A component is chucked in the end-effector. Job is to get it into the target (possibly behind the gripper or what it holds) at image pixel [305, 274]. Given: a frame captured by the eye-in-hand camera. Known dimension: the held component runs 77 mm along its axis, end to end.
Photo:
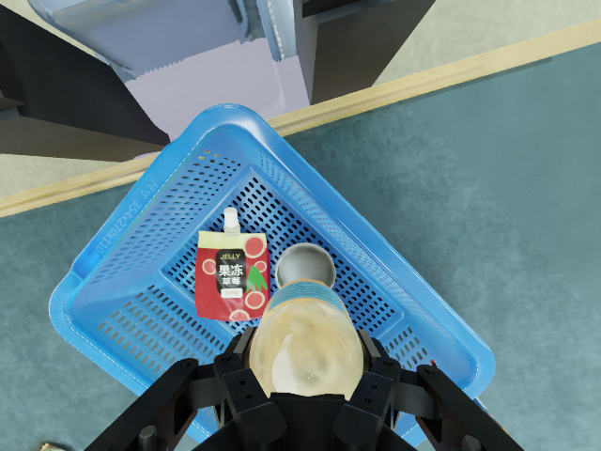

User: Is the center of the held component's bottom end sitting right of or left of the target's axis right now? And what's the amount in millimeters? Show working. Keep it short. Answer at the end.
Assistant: Leading end at [305, 315], target at [305, 274]
Gap along the axis ≈ 78.8 mm
Pushed straight in, it lands at [305, 278]
Its miss has a component of 0.1 px right
Scale that way ≈ 0.88 px/mm
Offset = 0.1 / 0.88 = 0.1 mm
Answer: 0.1 mm right
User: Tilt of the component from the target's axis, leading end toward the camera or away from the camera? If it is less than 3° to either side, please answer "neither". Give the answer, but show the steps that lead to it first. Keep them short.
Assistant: If it were straight, the component would be seen about 31° from end-on
It's seen about 23° from end-on
Its back end leans 31 - 23 = 8° toward the camera, so its leading end points away from the camera
Answer: Away
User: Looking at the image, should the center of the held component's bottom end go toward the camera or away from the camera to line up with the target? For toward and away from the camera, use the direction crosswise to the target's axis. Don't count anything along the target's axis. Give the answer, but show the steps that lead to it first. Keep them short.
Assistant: Leading end at [305, 315], target at [305, 274]
Gap along the axis ≈ 78.8 mm
Pushed straight in, it lands at [305, 278]
Its miss has a component of 3.0 px away from the camera
Scale that way ≈ 0.83 px/mm
Offset = 3.0 / 0.83 = 3.6 mm
Answer: Toward
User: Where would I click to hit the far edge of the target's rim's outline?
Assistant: [305, 301]
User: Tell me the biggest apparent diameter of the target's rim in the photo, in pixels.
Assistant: 56
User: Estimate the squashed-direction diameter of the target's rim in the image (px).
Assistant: 53
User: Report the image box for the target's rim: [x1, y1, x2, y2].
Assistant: [277, 247, 333, 300]
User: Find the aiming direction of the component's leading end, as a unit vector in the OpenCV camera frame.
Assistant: [0.01, -0.06, 1.00]
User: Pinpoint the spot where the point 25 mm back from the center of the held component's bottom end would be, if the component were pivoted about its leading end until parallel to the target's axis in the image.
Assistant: [305, 333]
